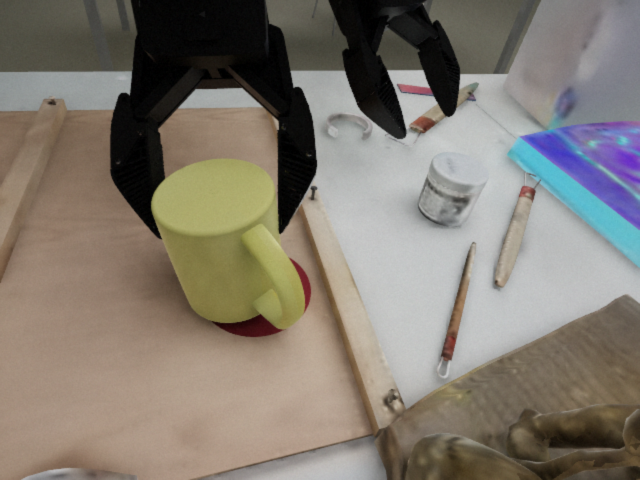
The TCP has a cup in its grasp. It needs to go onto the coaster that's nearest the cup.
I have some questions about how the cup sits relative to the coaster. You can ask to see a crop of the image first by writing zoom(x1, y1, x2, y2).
zoom(170, 150, 460, 440)
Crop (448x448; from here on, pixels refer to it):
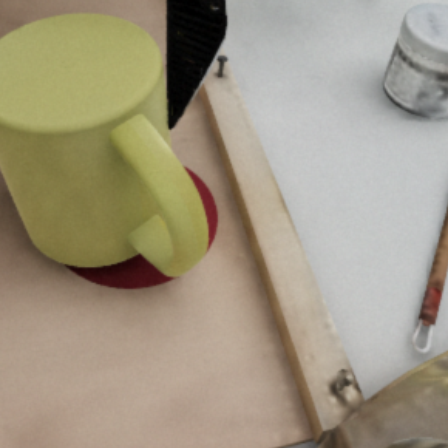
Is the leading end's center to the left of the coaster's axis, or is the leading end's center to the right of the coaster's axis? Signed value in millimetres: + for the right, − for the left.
-16.8
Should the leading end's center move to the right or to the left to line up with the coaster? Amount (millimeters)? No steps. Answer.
right, 16.8 mm
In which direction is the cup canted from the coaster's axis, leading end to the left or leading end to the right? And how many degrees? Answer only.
right, 7 degrees
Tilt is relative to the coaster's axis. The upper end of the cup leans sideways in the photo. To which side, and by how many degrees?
Left, 7°
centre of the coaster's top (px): (133, 213)
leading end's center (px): (101, 204)
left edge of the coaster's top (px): (45, 218)
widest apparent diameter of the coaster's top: 173 px
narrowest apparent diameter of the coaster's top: 134 px
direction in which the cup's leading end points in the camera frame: [0.01, 0.70, 0.71]
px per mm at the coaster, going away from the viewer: 1.5
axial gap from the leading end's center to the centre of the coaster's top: 7.4 mm
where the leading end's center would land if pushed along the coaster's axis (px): (101, 213)
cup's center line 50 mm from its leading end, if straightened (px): (97, 137)
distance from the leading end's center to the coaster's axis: 16.9 mm
